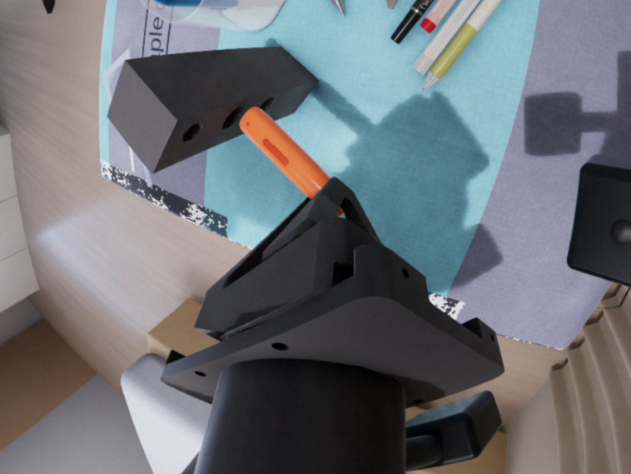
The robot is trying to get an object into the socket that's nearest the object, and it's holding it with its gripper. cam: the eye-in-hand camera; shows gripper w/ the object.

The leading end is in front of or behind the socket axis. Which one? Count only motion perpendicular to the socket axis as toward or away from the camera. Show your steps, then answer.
Leading end at (247, 115), socket at (233, 117)
Gap along the axis ≈ 6.0 mm
Pushed straight in, it lands at (239, 108)
Its miss has a component of 2.1 px toward the viewer
Scale that way ≈ 0.62 px/mm
Offset = 2.1 / 0.62 = 3.4 mm
Final answer: In front
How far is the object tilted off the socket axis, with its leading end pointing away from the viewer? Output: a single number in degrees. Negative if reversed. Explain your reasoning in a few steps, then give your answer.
If it were straight, the object would be seen about 72° from end-on
It's seen about 67° from end-on
Its tail end leans 72 - 67 = 5° toward the viewer, so its leading end points away from the viewer
Final answer: 5
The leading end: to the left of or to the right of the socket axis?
Right
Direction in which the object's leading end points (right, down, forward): [-0.70, -0.69, 0.18]
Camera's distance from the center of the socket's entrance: 18.9 cm
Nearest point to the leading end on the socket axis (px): (240, 125)
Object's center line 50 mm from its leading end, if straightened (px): (313, 181)
